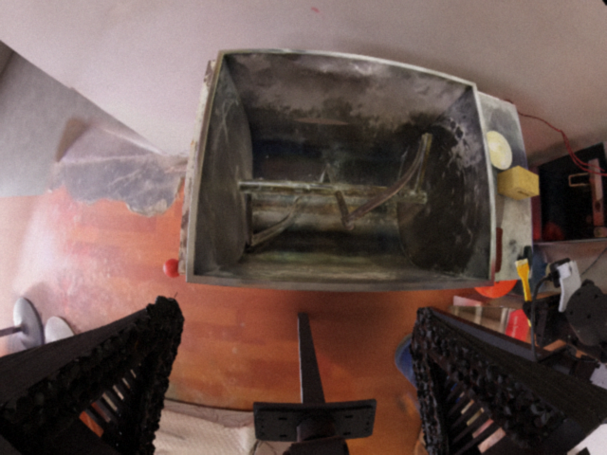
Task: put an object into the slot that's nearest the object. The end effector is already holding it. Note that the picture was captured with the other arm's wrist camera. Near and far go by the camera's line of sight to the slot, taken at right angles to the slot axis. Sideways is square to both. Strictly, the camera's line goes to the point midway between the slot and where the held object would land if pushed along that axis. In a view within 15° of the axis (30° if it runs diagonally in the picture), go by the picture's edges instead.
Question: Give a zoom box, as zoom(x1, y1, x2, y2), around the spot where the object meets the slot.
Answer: zoom(420, 130, 600, 310)
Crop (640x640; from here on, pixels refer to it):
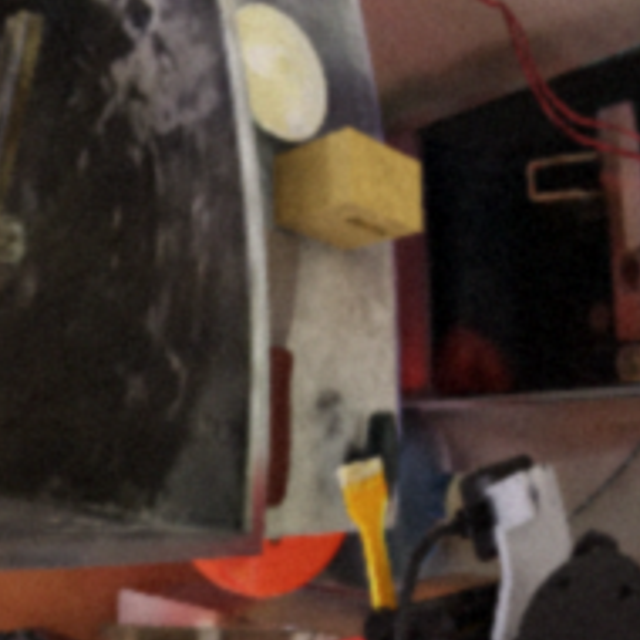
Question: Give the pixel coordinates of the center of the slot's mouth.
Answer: (369, 227)
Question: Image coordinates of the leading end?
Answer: (358, 462)
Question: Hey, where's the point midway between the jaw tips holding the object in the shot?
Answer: (375, 623)
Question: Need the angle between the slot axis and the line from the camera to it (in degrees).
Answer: 72
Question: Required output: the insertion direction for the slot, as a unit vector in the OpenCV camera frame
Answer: [0.18, -0.98, 0.09]
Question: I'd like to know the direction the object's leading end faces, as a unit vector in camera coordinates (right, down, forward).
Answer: [-0.08, -0.94, 0.34]
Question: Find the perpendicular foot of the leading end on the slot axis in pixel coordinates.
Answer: (357, 463)
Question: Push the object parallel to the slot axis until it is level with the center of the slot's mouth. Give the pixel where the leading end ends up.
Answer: (370, 225)
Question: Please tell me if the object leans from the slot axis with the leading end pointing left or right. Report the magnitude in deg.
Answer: 21 deg left
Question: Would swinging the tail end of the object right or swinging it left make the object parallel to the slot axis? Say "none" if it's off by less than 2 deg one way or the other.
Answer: Left
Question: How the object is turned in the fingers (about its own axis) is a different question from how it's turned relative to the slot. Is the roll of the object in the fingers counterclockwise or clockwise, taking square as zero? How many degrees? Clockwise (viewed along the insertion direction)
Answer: Unclear from this view: somewhere between 8 deg clockwise and 21 deg counterclockwise. I'd look again from closer, or from another side.
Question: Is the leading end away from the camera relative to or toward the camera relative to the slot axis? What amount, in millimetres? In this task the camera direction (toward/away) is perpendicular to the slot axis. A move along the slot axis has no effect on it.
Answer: Can't tell exactly from this view: somewhere between 11 mm toward and 14 mm away. A closer look or another angle would help.
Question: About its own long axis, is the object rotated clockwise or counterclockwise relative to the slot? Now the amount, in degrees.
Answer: Hard to tell from this view: somewhere between 7 deg clockwise and 22 deg counterclockwise. A closer look or another angle would help.
